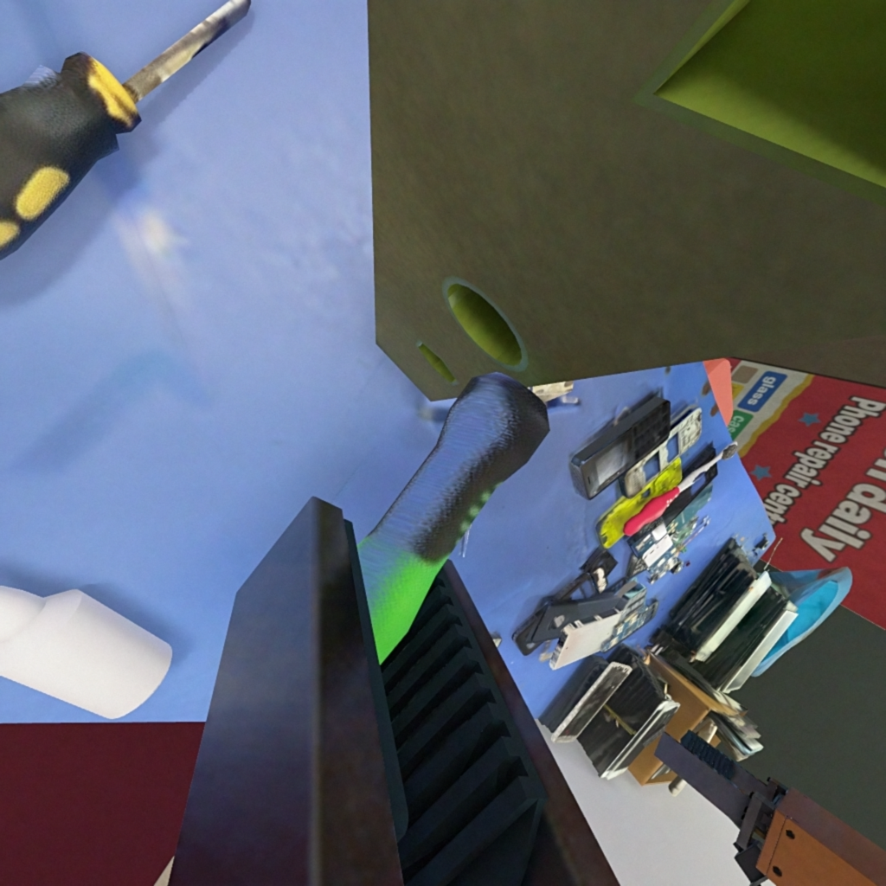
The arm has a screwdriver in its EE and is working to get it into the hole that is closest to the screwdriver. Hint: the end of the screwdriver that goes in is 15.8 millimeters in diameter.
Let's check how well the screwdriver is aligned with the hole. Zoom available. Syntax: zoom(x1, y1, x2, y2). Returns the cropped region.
zoom(130, 190, 630, 690)
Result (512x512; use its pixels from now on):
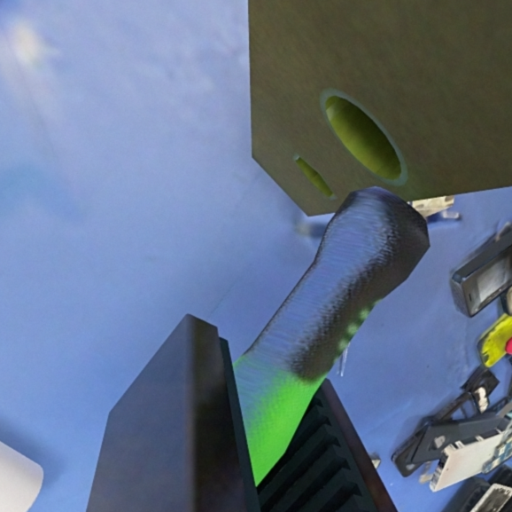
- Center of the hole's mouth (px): x=362, y=140
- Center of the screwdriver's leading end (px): x=398, y=206
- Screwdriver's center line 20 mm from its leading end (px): x=329, y=304
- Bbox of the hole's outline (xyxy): [325, 95, 400, 180]
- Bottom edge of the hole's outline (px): x=398, y=178
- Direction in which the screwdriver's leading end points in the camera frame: [0.58, -0.81, -0.01]
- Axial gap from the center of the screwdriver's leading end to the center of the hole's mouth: 3.8 mm
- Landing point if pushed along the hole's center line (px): x=414, y=190
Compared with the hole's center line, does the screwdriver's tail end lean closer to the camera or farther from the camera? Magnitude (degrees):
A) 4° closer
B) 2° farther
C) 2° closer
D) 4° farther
D
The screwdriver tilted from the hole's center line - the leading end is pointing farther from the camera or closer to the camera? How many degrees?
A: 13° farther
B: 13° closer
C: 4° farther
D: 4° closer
D
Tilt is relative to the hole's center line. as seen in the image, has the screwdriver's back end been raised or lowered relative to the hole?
it's been lowered.
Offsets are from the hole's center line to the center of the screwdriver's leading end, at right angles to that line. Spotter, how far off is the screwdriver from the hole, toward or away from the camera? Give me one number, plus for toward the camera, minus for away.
+1.6 mm
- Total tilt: 11°
